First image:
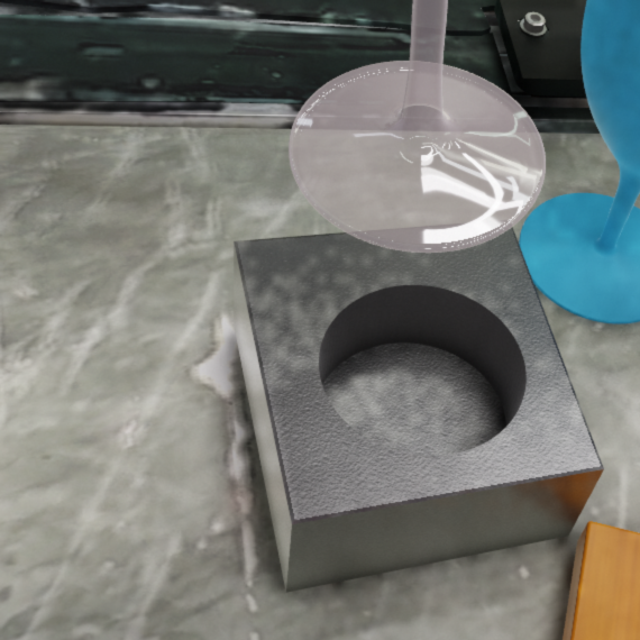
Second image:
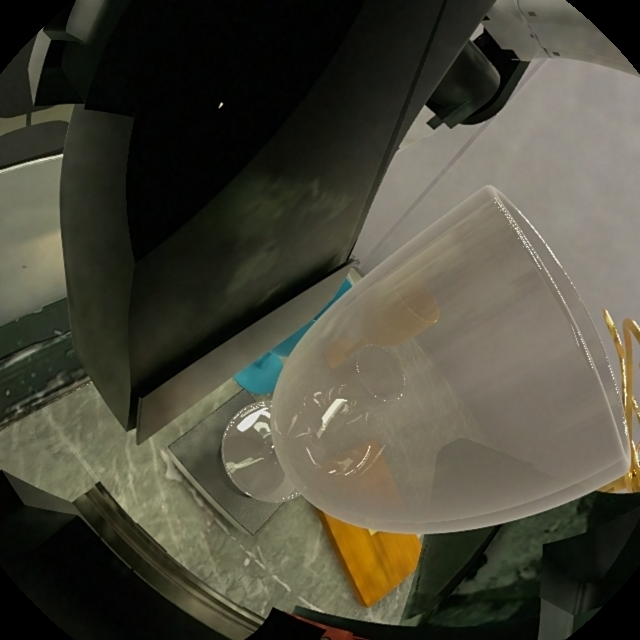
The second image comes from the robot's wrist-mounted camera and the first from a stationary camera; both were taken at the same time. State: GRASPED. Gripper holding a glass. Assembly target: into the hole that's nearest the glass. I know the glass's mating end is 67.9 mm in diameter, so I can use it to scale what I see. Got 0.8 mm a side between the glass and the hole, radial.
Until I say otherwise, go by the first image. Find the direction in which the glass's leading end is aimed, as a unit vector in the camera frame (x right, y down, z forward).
[-0.17, 0.54, 0.82]

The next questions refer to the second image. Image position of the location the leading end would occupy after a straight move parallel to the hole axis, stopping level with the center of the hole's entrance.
(238, 465)

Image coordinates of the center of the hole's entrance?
(252, 462)

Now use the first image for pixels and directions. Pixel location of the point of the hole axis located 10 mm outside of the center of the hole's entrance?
(429, 348)

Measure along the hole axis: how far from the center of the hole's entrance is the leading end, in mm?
91.6 mm

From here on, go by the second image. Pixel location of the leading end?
(273, 451)

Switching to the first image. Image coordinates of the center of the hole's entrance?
(424, 365)

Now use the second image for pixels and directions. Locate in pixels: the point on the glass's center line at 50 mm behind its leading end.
(306, 442)

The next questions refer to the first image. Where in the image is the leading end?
(419, 155)

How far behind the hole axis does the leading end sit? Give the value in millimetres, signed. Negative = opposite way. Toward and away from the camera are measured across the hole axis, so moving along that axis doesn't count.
1.8

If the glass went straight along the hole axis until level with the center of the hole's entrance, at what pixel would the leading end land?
(383, 352)

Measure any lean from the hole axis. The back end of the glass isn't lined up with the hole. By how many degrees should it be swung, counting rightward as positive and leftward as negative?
+4°

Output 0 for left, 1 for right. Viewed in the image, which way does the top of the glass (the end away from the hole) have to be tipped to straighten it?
1

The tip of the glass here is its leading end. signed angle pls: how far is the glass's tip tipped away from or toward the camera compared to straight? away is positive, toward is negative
+3°

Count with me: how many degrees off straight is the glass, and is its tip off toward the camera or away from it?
3 degrees, away from the camera.

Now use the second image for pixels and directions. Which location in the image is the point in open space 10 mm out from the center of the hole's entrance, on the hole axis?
(255, 461)
